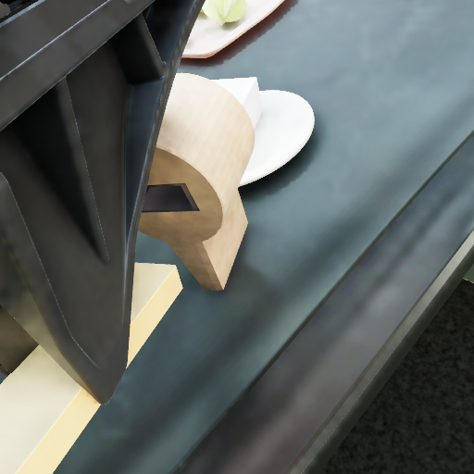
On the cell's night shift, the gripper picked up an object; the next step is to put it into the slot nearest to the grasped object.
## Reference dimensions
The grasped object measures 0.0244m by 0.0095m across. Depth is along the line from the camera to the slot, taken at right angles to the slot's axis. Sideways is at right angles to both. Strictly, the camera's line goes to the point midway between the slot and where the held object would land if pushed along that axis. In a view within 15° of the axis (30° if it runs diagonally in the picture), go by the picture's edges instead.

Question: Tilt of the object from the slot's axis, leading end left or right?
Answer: right
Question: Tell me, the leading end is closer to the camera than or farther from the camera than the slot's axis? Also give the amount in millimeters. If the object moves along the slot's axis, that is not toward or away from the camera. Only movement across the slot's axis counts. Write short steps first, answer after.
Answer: Leading end at (150, 273), slot at (156, 198)
Gap along the axis ≈ 27.6 mm
Pushed straight in, it lands at (178, 217)
Its miss has a component of 6.0 px farther from the camera
Scale that way ≈ 1.55 px/mm
Offset = 6.0 / 1.55 = 3.9 mm
=> farther, 3.9 mm
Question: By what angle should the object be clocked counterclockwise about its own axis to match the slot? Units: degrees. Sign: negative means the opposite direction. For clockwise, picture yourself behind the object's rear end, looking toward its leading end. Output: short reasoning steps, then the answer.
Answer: Across its leading end, its midline runs from (146, 262) to (154, 284)
Matched to the slot, that would run from (145, 262) to (154, 284)
So it's rolled about 2° clockwise
=> 2
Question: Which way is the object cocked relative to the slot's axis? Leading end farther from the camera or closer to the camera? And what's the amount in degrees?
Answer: farther, 13 deg
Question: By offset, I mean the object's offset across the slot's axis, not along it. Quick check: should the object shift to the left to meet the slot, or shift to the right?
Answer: It should shift to the left.
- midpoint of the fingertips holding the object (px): (74, 376)
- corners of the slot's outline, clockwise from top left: (121, 188), (180, 185), (193, 209), (135, 210)
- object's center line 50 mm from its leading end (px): (56, 387)
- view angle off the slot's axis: 53 deg
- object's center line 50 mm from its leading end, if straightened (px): (79, 414)
